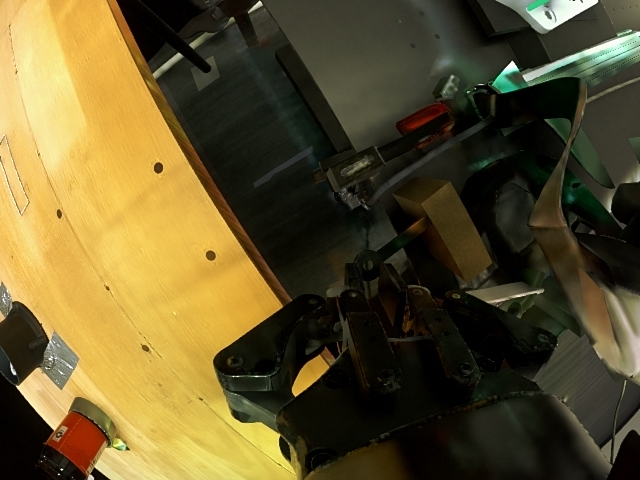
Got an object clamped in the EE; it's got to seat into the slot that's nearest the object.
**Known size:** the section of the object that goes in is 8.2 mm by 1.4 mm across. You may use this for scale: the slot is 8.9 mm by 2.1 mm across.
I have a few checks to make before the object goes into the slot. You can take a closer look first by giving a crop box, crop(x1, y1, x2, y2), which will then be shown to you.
crop(360, 190, 460, 290)
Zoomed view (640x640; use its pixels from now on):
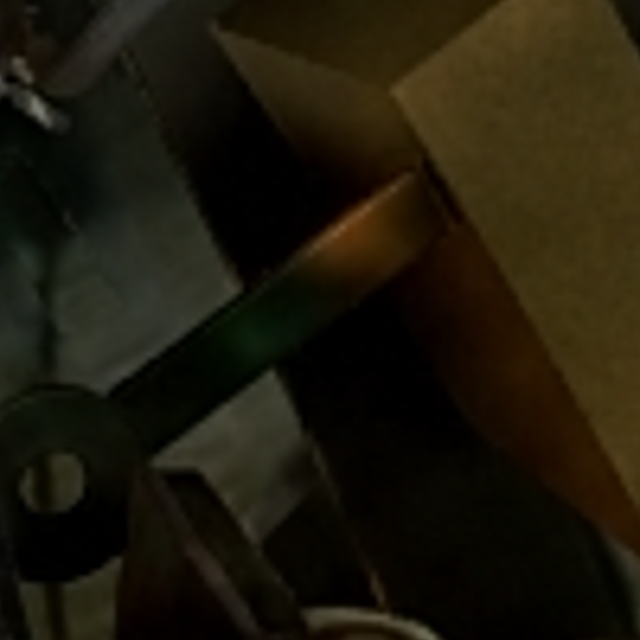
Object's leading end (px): (432, 197)
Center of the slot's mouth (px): (439, 187)
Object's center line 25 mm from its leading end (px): (227, 357)
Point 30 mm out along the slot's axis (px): (196, 373)
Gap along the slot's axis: 1.9 mm
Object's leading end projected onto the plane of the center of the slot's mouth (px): (447, 185)
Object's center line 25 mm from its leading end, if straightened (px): (226, 355)

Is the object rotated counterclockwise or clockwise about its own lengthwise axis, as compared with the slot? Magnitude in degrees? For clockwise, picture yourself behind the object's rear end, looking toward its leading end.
Hard to tell from this view: probably between 21° clockwise and 14° counterclockwise. A closer look or another angle would help.

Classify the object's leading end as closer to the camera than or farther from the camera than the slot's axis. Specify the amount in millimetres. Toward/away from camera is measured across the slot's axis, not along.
Hard to tell from this view: somewhere between 9.0 mm closer and 3.0 mm farther. I'd look again from closer, or from another side.
